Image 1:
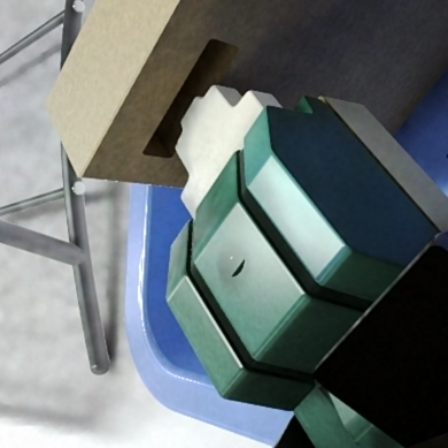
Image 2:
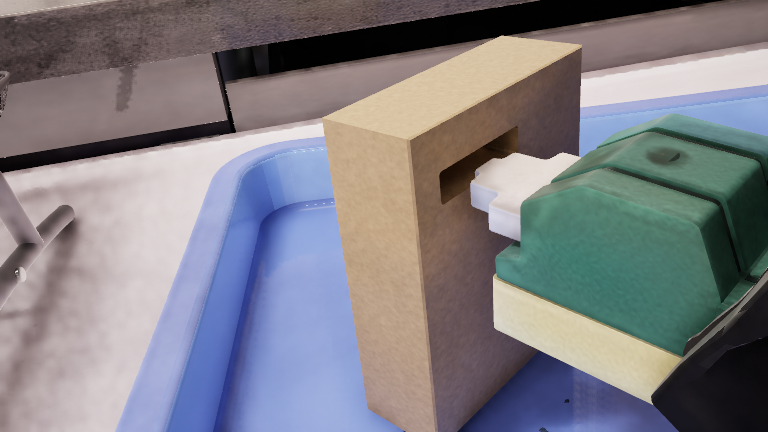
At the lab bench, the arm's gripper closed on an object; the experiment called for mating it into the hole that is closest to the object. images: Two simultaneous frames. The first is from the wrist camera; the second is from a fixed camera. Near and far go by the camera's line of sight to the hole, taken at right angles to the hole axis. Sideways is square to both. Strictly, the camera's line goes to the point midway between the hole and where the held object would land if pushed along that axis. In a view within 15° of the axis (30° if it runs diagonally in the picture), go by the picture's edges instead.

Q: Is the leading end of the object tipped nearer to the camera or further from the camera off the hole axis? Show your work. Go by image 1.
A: Leading end at (199, 110)
50 mm back along its center line: (307, 266)
If it were straight, that would be at (304, 263)
The difference has a component of 4.5 px further from the camera
At about 2.23 px/mm, that's 4.5 / 2.23 = 2.0 mm
Its back end leans asin(2.0 / 50) = 2° that way, so its leading end points nearer to the camera
Final answer: Nearer
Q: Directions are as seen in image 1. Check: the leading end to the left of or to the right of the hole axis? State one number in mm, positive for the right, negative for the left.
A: +0.8
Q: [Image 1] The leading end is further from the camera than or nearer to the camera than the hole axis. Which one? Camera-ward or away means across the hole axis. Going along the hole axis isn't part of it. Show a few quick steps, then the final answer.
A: Image 1: leading end at (199, 110), hole at (189, 102)
Image 2: leading end at (483, 175), hole at (481, 163)
Let g be the gap along the axis, d the offset away from image 1's camera, and s the offset to the right in image 1
s ≈ 0.8 mm
In image 1 it looks 2.9 mm out along the axis: 0.72 g + 0.69 d = 2.9
In image 2 it looks 2.9 mm across the axis (down is positive): 1.0 d + 0.05 s = 2.9
Solving: g = 1.3 mm, d = 2.9 mm
Final answer: Further
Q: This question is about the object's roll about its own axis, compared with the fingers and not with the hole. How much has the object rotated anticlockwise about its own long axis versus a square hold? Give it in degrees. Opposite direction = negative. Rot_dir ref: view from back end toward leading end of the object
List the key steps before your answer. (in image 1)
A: Across its leading end, its midline runs from (190, 124) to (208, 95)
Square in the fingers, that would run from (190, 124) to (208, 95)
So it's rolled about 0°
Final answer: 0
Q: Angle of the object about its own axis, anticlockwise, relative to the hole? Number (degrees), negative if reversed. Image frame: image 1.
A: +1
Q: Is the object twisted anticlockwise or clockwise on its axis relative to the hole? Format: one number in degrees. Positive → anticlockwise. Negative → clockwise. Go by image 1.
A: +1
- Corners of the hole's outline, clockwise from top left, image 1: (210, 37), (240, 47), (171, 158), (141, 154)
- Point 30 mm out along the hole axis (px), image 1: (247, 186)
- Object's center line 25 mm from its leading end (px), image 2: (567, 202)
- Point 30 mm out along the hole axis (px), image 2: (584, 190)
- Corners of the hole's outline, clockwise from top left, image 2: (438, 172), (518, 124), (518, 155), (441, 205)
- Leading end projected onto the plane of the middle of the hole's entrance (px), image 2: (479, 174)
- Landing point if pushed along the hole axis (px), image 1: (196, 107)
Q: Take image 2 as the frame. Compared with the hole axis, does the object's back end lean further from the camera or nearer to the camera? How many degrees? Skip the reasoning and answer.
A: 0 degrees
